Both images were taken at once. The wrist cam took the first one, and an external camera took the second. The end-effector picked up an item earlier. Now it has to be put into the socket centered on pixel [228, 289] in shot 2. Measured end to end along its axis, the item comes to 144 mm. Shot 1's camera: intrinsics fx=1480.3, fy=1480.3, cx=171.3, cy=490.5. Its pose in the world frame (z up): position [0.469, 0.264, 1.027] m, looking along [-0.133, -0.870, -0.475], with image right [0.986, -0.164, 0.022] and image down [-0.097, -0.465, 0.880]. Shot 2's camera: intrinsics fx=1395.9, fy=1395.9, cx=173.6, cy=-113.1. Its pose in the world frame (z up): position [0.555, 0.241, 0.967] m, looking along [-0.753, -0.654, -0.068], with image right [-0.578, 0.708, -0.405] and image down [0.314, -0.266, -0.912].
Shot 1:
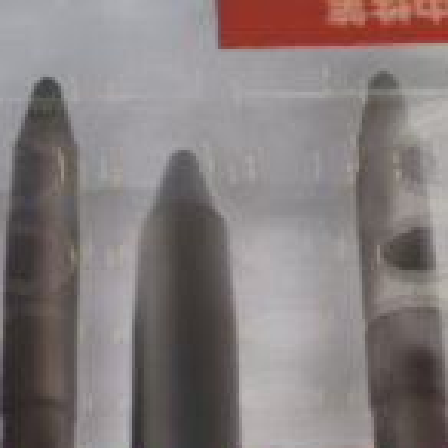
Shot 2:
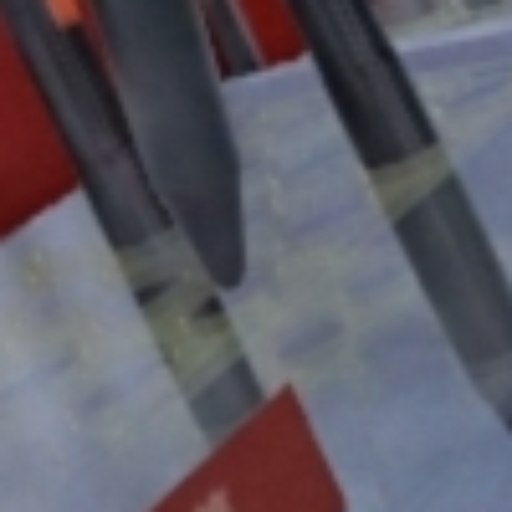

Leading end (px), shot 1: (183, 158)
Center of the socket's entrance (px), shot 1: (156, 171)
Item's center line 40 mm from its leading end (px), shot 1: (185, 427)
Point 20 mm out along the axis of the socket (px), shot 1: (159, 312)
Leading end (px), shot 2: (231, 284)
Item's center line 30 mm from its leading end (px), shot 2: (151, 27)
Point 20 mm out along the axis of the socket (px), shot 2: (156, 129)
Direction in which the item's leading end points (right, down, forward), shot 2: [0.29, 0.94, 0.18]
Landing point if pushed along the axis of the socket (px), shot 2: (241, 305)
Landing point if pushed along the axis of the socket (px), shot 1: (182, 140)

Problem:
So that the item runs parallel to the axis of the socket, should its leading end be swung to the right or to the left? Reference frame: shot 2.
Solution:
Right

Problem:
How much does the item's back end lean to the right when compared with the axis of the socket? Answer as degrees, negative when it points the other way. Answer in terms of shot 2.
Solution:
6.4

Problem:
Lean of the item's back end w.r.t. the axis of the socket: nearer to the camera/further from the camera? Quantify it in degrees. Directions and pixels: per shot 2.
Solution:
Nearer, 7.2 degrees

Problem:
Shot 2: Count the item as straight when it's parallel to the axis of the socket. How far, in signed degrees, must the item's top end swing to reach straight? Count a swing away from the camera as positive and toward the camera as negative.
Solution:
+7.2°

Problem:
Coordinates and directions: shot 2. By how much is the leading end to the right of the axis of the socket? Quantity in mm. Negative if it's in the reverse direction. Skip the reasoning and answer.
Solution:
1

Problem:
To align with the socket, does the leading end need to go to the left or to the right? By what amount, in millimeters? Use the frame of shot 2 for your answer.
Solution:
Left, 1 mm

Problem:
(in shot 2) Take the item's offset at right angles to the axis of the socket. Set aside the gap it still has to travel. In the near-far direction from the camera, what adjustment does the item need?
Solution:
Move it farther from the camera.
